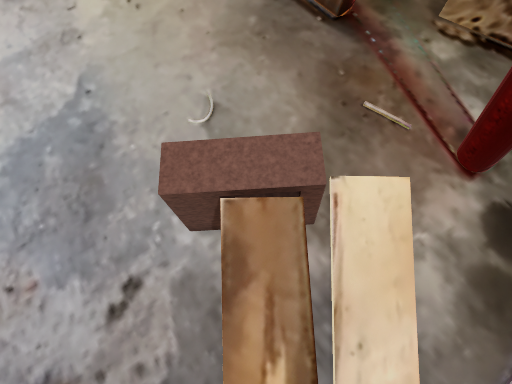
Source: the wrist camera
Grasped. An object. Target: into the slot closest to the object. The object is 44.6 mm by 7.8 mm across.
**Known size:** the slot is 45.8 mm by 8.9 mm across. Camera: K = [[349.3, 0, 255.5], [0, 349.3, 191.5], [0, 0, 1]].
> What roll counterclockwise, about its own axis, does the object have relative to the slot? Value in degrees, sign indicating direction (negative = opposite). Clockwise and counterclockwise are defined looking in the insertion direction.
-3
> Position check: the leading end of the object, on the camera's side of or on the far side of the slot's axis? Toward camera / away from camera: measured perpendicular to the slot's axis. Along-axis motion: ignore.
Camera's side
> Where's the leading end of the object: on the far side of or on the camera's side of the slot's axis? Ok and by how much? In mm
Camera's side, 6.5 mm
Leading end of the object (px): (261, 198)
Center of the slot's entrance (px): (260, 196)
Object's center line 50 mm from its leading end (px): (266, 293)
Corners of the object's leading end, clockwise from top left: (220, 197), (303, 194), (301, 199), (221, 202)
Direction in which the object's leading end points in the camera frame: [-0.04, -0.92, 0.38]
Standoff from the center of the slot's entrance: 3.8 mm
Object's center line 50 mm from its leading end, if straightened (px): (266, 293)
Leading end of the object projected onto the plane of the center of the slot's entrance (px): (261, 192)
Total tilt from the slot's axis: 0°
